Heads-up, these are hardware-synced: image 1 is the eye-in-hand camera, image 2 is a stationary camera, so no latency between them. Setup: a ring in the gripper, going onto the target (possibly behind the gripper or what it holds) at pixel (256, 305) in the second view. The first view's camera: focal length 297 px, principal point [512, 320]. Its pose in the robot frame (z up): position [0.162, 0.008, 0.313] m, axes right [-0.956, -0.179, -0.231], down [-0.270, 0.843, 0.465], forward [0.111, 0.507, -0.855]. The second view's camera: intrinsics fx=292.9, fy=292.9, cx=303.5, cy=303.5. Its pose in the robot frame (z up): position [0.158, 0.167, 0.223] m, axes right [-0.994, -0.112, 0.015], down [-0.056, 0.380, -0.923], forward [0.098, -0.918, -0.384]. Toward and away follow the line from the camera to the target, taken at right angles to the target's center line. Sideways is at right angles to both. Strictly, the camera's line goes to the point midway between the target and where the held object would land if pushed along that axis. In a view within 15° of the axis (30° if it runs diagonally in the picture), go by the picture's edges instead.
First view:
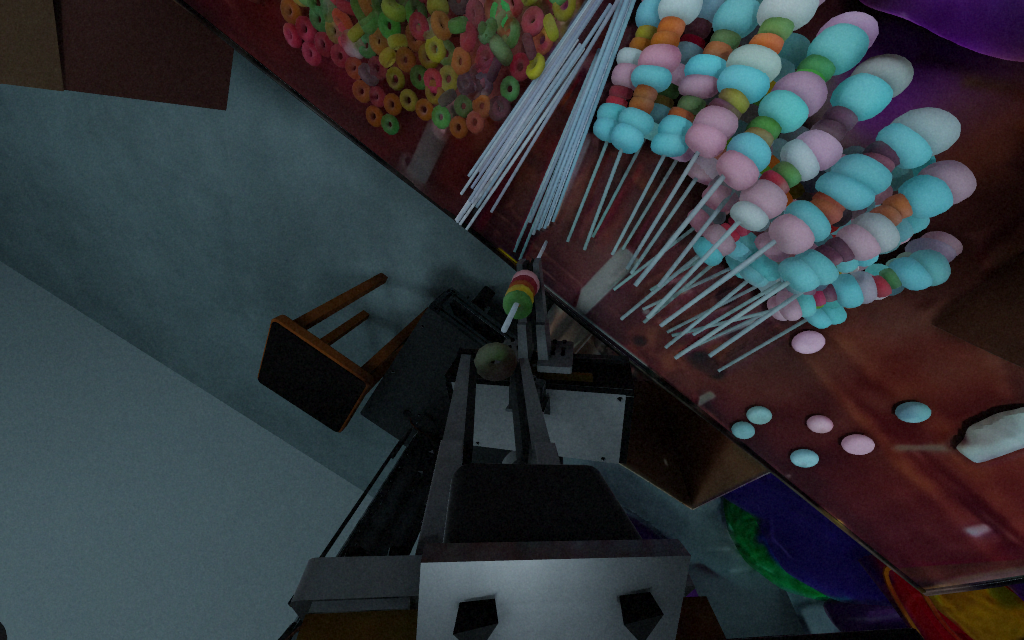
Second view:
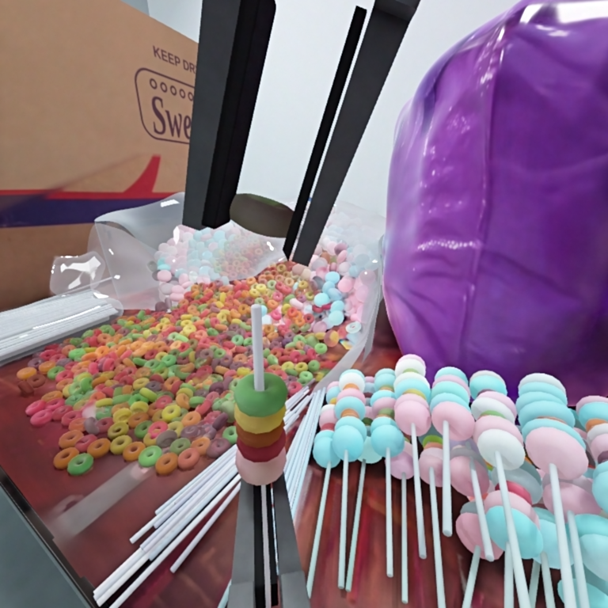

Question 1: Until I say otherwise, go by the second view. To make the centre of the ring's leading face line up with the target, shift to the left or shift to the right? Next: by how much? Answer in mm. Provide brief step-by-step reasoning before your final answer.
Leading end at [260, 229], target at [256, 305]
Gap along the axis ≈ 22.3 mm
Pushed straight on, it lands at [263, 305]
Its miss has a component of 7.5 px to the right
Scale that way ≈ 3.39 px/mm
Offset = 7.5 / 3.39 = 2.2 mm
Final answer: left, 2.2 mm

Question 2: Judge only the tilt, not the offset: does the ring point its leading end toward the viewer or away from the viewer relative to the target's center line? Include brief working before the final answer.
If it were straight, the ring would be seen about 82° from end-on
It's seen about 77° from end-on
Its tail end leans 82 - 77 = 5° toward the viewer, so its leading end points away from the viewer
Final answer: away

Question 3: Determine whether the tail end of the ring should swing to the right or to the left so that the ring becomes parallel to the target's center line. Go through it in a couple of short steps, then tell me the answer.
Leading end at [260, 229]
10 mm back along its center line: [270, 191]
If it were straight, that would be at [258, 189]
The difference has a component of 11.3 px to the right
At about 3.93 px/mm, that's 11.3 / 3.93 = 2.9 mm
Its tail end leans asin(2.9 / 10) = 17° that way, so its leading end points to the left
Final answer: left

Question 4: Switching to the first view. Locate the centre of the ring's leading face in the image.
[495, 356]

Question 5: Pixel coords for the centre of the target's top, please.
[503, 330]

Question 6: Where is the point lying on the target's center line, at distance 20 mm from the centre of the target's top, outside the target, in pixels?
[492, 352]

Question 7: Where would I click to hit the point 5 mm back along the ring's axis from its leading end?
[495, 363]

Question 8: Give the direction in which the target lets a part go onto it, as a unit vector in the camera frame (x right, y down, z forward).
[0.23, -0.47, 0.85]

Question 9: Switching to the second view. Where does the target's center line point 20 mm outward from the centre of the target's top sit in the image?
[252, 238]

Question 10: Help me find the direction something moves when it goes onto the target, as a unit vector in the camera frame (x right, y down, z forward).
[-0.01, 0.92, 0.38]

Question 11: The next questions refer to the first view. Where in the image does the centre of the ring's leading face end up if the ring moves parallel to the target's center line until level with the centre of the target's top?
[507, 330]
